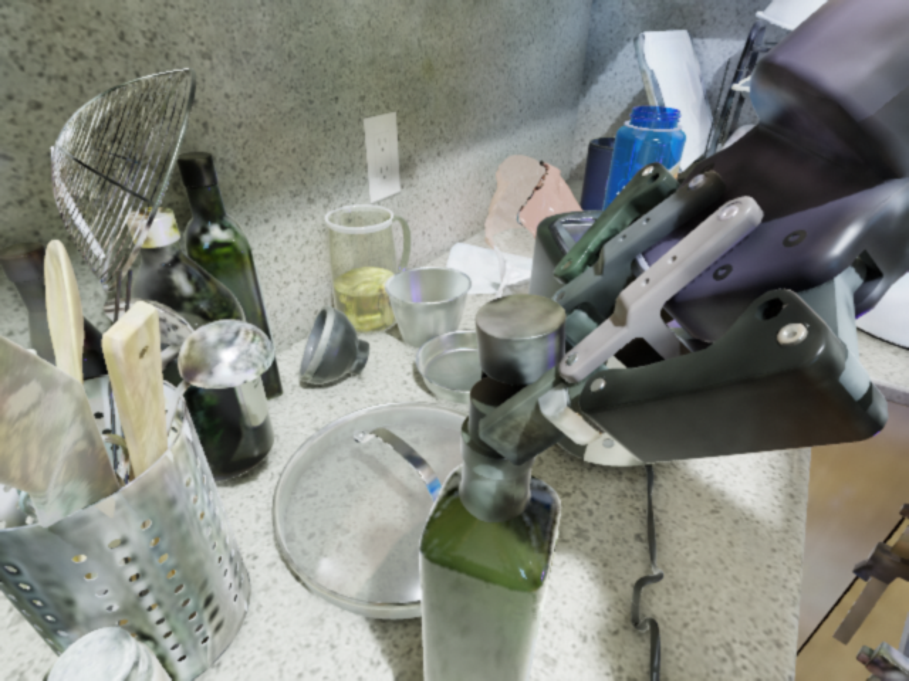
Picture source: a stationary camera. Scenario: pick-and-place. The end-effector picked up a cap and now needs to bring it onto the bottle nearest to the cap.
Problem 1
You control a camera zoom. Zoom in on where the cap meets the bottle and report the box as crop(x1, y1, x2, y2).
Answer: crop(450, 290, 620, 460)
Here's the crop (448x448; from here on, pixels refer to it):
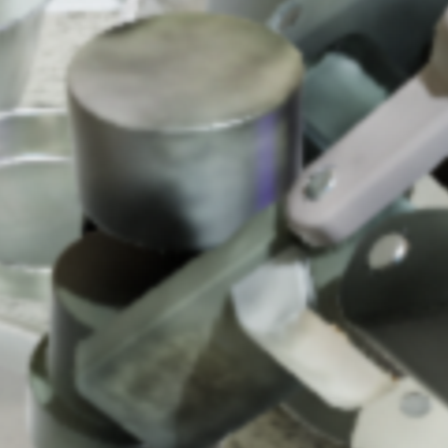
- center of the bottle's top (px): (138, 277)
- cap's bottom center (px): (187, 187)
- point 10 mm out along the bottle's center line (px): (142, 221)
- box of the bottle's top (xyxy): [52, 225, 226, 336]
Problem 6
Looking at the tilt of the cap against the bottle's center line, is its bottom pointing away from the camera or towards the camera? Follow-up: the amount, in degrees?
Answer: 0.1° towards
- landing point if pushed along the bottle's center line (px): (178, 274)
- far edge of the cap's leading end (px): (191, 127)
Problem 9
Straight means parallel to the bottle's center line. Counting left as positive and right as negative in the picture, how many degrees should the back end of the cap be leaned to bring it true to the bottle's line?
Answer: -6.5°
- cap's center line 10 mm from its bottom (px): (184, 125)
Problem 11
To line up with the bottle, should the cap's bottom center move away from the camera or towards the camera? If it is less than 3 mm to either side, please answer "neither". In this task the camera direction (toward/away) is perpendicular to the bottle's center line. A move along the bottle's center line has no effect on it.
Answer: neither
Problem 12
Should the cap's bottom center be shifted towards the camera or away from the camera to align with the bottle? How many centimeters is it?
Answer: 0.15 cm towards
